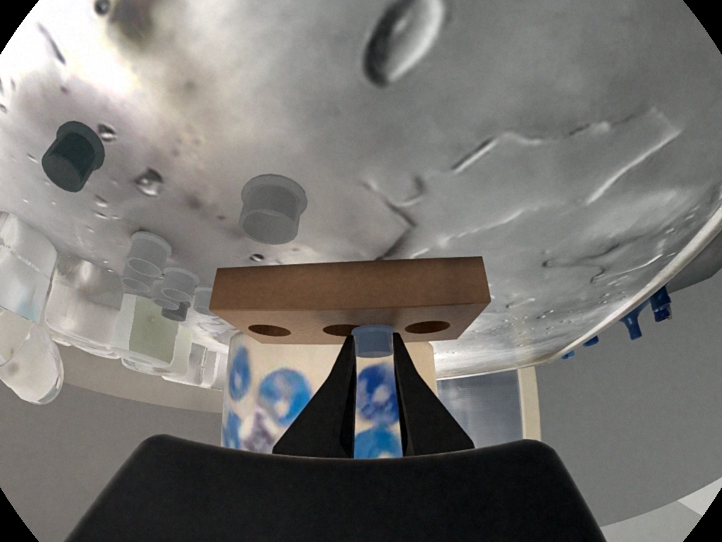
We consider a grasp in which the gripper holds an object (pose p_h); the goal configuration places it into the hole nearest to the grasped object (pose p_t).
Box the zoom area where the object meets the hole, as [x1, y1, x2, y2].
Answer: [270, 230, 450, 410]
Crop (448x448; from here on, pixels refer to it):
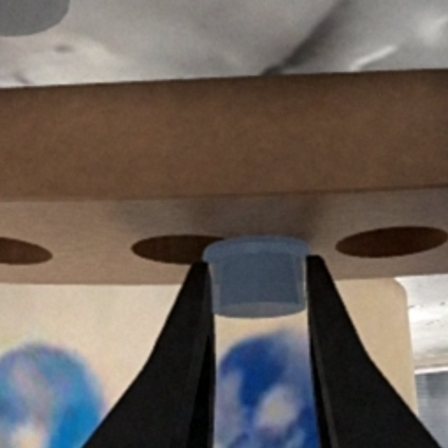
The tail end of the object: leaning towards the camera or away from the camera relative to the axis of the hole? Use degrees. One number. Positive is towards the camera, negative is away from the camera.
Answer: 0
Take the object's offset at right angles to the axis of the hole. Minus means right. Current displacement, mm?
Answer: -14 mm
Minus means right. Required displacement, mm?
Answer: 14 mm
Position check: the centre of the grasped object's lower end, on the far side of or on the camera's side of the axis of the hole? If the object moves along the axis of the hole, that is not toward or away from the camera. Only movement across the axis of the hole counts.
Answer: Camera's side
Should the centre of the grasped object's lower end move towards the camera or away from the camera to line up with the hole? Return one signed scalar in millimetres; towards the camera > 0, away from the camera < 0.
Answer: -3
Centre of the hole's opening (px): [188, 250]
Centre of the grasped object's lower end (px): [257, 250]
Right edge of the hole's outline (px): [247, 250]
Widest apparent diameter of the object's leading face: 108 px
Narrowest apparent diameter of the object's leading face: 29 px
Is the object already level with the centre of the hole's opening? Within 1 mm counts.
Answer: Yes
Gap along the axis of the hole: 1 mm
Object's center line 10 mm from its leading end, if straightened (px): [257, 296]
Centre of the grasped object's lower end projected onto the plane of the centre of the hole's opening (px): [257, 246]
